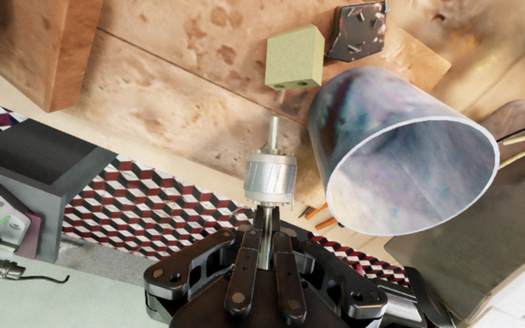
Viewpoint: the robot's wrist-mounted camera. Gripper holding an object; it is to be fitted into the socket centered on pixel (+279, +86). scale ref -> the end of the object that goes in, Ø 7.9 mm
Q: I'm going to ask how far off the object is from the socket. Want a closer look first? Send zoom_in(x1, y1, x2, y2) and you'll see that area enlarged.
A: zoom_in(220, 60, 320, 160)
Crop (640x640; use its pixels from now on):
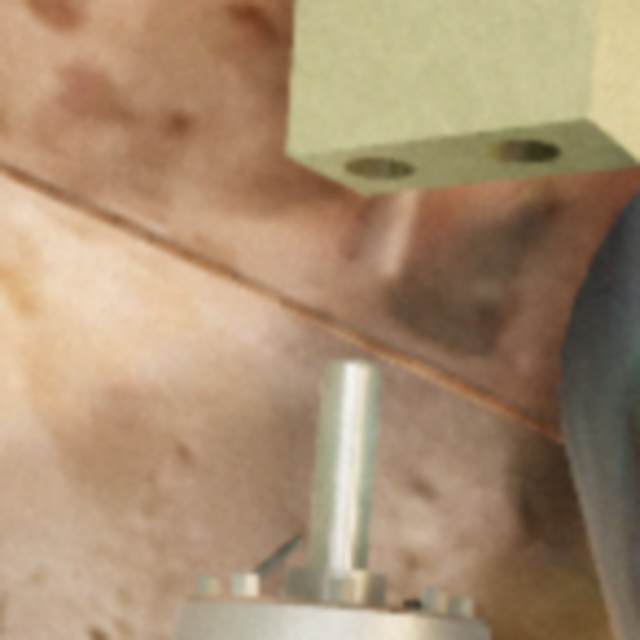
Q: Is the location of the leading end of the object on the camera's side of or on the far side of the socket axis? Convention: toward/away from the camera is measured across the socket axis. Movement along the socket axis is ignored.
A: far side
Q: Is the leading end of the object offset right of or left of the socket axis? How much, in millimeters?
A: 1.5 mm left
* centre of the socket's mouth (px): (378, 168)
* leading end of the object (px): (353, 365)
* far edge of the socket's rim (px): (377, 179)
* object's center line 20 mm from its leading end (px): (341, 513)
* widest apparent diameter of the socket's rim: 73 px
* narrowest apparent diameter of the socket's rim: 21 px
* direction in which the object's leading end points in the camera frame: [0.08, -1.00, 0.01]
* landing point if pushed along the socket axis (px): (364, 195)
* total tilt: 4 degrees
